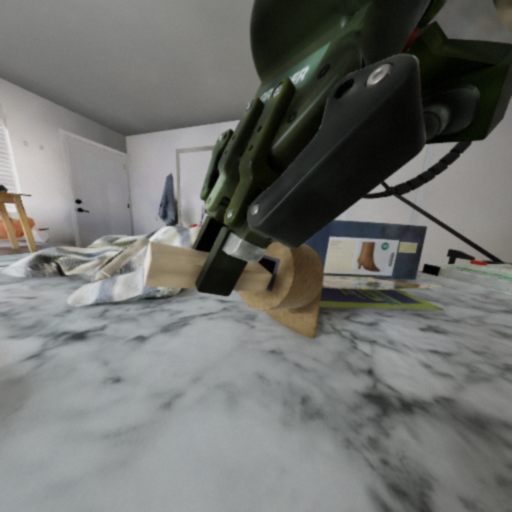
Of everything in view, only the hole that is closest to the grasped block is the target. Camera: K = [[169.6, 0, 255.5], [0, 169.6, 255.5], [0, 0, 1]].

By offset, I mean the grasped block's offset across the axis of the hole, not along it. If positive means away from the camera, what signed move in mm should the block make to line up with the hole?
+5.3 mm
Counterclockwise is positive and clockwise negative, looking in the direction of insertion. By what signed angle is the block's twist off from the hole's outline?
-13°
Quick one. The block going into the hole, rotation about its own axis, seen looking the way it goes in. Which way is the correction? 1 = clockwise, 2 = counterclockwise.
2
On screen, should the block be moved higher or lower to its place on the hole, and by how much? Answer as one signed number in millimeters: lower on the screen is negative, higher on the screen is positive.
+4.8 mm
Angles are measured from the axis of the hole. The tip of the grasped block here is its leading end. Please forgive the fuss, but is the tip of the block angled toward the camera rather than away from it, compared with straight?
Yes
